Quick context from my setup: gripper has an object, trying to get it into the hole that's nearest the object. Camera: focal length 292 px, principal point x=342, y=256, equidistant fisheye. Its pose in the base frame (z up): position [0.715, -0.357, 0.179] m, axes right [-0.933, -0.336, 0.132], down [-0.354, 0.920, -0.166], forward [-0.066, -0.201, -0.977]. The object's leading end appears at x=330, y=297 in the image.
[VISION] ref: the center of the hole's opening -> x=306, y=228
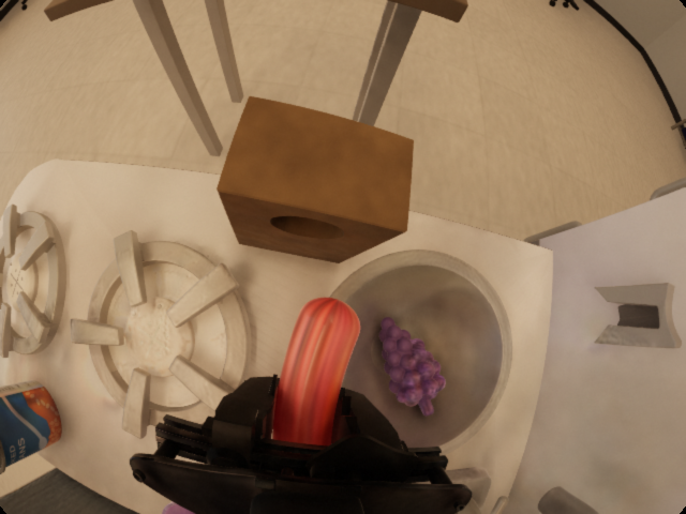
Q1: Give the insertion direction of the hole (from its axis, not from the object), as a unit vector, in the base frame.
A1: [0.20, -0.98, 0.00]
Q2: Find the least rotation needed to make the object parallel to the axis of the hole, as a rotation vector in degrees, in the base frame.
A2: [5, 1, -1]
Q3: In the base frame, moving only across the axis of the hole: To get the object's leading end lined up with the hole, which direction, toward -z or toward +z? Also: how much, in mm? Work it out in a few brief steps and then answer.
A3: Move to the right ≈ -14.2 mm, along [-0.98, -0.20, 0.03]
Move further from the camera ≈ -3.9 mm, along [-0.02, 0.00, -1.00]
z: -14.2 × 0.03 + -3.9 × -1.0 = 3.5 mm
Answer: 3.5 mm +z
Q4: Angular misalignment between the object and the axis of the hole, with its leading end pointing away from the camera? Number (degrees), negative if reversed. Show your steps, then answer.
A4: Leading end at x=330, y=297
50 mm back along its center line: x=314, y=409
If it were straight, that would be at x=313, y=413
The difference has a component of 3.2 px further from the camera
At about 0.79 px/mm, that's 3.2 / 0.79 = 4.1 mm
Its back end leans asin(4.1 / 50) = 5° that way, so its leading end points nearer to the camera
Answer: -5
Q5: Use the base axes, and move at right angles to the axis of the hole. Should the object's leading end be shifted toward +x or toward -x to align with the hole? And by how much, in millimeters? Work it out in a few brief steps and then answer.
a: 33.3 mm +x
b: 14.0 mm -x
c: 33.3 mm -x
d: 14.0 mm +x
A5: Move to the right ≈ -14.2 mm, along [-0.98, -0.20, 0.03]
Move further from the camera ≈ -3.9 mm, along [-0.02, 0.00, -1.00]
x: -14.2 × -0.98 + -3.9 × -0.02 = 14.0 mm
Answer: d
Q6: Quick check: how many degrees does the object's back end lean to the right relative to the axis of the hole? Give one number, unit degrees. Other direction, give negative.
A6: 1
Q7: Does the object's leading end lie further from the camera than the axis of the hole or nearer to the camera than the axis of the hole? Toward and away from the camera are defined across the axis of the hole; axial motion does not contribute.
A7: Further
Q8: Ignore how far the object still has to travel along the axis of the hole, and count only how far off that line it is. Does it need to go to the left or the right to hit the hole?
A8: left
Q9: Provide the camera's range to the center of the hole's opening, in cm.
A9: 12.0 cm
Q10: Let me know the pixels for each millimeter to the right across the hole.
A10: 2.4
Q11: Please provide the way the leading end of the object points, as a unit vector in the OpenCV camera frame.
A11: [0.14, -0.99, 0.10]
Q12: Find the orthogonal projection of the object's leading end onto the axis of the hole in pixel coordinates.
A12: x=295, y=291
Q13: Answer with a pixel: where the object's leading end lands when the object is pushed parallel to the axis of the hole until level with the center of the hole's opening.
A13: x=339, y=236
